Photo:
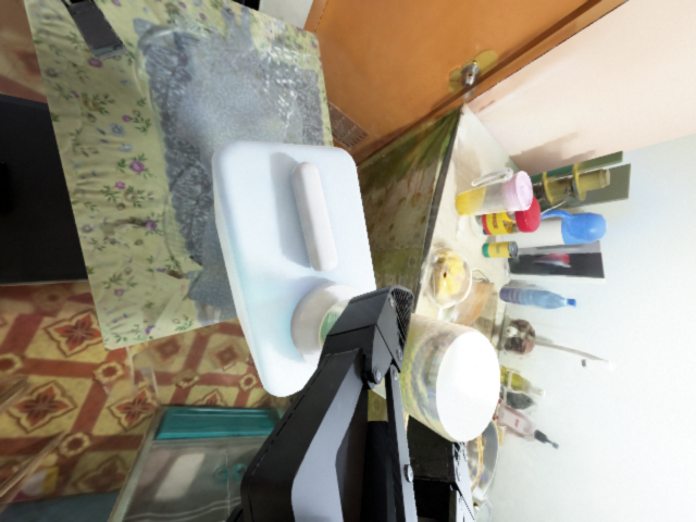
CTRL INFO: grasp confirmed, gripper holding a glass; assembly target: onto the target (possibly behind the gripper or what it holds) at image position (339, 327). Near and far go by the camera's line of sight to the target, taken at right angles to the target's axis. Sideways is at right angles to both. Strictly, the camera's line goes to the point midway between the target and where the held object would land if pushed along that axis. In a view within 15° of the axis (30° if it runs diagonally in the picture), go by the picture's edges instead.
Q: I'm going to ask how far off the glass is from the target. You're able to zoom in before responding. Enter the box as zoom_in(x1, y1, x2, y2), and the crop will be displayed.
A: zoom_in(220, 220, 500, 500)
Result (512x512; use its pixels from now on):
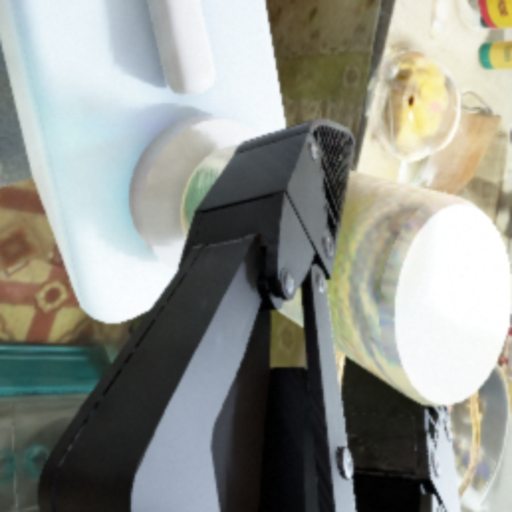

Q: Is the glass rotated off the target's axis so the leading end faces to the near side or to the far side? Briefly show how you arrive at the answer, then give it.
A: If it were straight, the glass would be seen about 35° from end-on
It's seen about 31° from end-on
Its rear end leans 35 - 31 = 4° to the near side, so its leading end points to the far side
So: far side

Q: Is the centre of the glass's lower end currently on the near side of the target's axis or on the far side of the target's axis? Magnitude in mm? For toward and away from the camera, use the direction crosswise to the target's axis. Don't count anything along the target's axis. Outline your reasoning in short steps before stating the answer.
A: Leading end at [237, 205], target at [218, 197]
Gap along the axis ≈ 25.7 mm
Pushed straight on, it lands at [216, 194]
Its miss has a component of 3.2 px to the near side
Scale that way ≈ 1.38 px/mm
Offset = 3.2 / 1.38 = 2.3 mm
So: near side, 2.3 mm
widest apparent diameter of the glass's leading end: 126 px
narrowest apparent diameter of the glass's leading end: 104 px
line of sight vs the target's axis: 33°
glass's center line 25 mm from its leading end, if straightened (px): [263, 219]
